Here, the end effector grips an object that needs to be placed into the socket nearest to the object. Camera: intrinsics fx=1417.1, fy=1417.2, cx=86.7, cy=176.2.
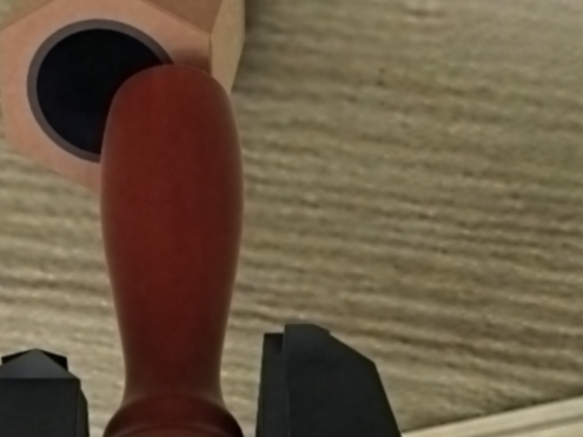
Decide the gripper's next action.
Tilt the object's rear end 13° to the left and 10° nearer to the camera, pivoting on its leading end. Move the object 9.6 mm to the left and 3.4 mm further from the camera. Then push it straight in.
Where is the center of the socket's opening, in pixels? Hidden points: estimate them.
[103, 93]
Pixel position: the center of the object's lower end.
[171, 110]
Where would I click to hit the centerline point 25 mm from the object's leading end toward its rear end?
[171, 236]
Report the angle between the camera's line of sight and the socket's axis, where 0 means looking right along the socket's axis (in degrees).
27°
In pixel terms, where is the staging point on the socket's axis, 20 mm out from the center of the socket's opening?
[74, 157]
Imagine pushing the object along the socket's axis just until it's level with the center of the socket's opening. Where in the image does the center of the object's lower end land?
[175, 98]
